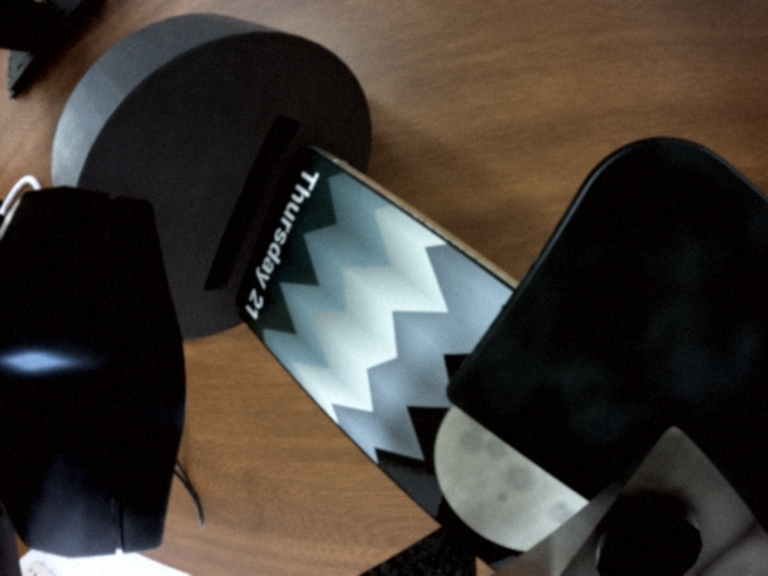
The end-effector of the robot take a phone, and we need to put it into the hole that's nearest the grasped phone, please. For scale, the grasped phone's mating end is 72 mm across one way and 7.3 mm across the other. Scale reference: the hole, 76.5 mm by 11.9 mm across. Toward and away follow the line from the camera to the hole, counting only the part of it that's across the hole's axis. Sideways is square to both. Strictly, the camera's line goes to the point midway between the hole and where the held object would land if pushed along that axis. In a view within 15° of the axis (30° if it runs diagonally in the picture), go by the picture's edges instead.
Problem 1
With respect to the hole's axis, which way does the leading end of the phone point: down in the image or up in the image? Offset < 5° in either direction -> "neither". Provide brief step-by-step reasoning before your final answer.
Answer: Leading end at (267, 229)
50 mm back along its center line: (358, 314)
If it were straight, that would be at (359, 315)
The difference has a component of 0.3 px up in the image
At about 3.28 px/mm, that's 0.3 / 3.28 = 0.1 mm
Its tail end leans asin(0.1 / 50) = 0° that way
Final answer: neither

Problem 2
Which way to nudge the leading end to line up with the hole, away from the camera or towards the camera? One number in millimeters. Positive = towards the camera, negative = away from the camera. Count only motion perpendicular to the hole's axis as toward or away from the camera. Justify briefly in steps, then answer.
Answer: Leading end at (267, 229), hole at (246, 209)
Gap along the axis ≈ 13.0 mm
Pushed straight in, it lands at (249, 212)
Its miss has a component of 3.9 px away from the camera
Scale that way ≈ 1.79 px/mm
Offset = 3.9 / 1.79 = 2.2 mm
Final answer: 2.2

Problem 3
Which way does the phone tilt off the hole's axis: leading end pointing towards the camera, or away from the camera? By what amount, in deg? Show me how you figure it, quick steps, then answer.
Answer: If it were straight, the phone would be seen about 49° from end-on
It's seen about 48° from end-on
Its tail end leans 49 - 48 = 1° towards the camera, so its leading end points away from the camera
Final answer: Away, 1°

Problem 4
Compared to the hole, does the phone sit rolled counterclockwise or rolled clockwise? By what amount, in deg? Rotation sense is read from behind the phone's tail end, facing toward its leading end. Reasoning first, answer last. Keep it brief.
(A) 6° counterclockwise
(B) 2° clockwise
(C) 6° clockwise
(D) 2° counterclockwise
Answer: Across its leading end, its midline runs from (240, 300) to (302, 148)
Matched to the hole, that would run from (237, 300) to (305, 149)
So it's rolled about 2° counterclockwise
Final answer: D

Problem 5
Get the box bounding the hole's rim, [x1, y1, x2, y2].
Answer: [202, 114, 301, 290]

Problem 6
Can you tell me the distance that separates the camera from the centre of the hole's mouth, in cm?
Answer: 15.4 cm

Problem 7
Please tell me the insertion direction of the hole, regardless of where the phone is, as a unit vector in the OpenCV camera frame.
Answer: [-0.70, -0.60, 0.38]

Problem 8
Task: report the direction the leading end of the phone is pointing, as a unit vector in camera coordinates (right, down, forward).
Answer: [-0.70, -0.59, 0.40]

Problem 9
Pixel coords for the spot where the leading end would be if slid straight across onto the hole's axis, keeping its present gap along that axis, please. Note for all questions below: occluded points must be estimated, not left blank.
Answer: (264, 227)

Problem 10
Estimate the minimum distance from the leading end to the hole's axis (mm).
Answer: 2.2 mm
